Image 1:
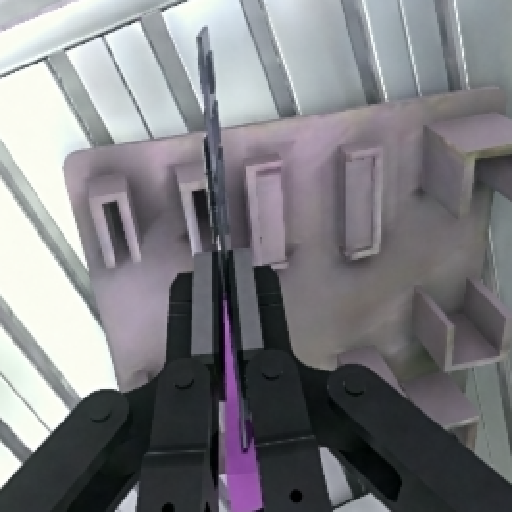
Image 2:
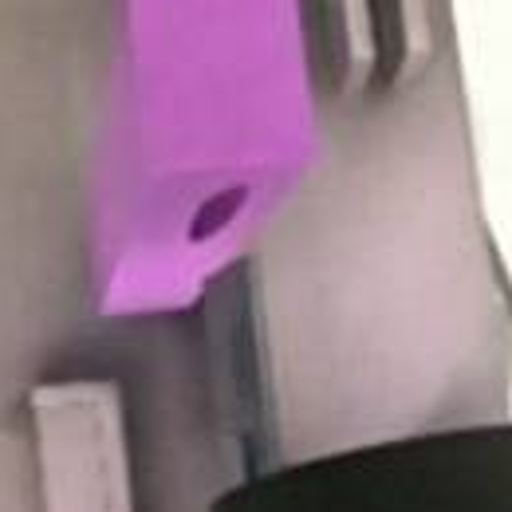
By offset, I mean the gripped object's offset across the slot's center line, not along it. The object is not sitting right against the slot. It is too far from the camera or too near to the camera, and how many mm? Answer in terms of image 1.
Too near to the camera, by 6.2 mm.
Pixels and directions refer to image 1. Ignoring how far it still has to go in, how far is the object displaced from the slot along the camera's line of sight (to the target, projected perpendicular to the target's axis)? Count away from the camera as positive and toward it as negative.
-6.2 mm
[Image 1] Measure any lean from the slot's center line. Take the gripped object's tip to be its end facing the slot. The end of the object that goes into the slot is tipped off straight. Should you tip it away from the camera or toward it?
away
